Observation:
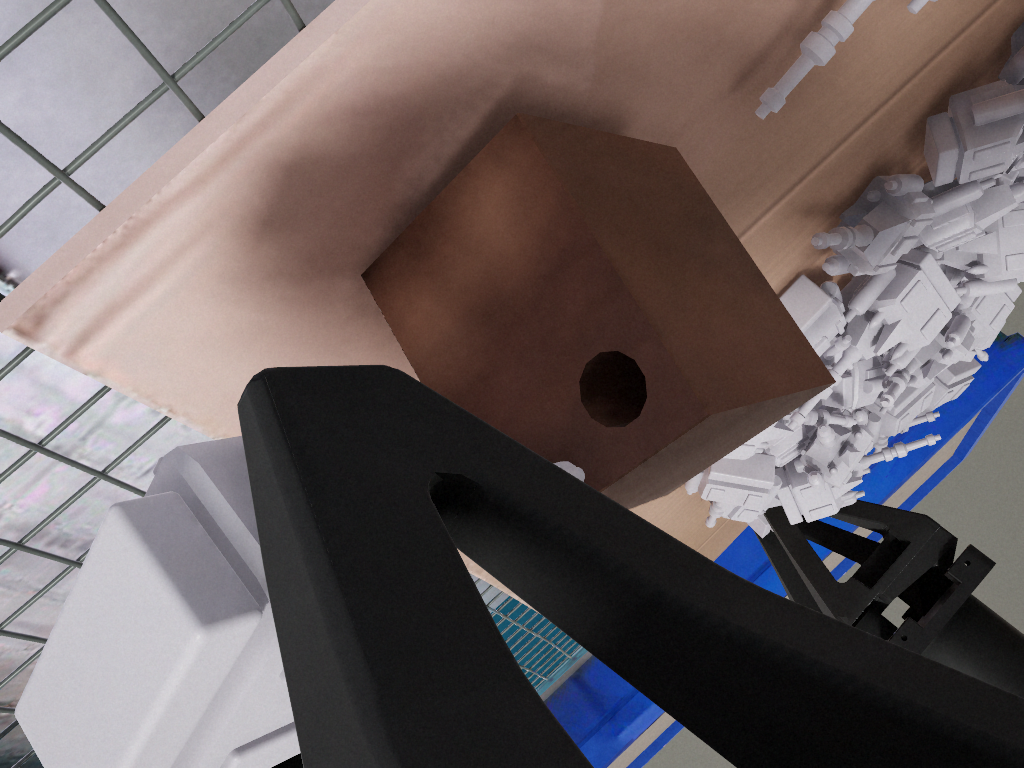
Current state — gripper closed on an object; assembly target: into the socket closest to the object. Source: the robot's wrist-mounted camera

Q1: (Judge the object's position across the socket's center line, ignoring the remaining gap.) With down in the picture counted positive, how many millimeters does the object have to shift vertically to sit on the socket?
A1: -9.5 mm
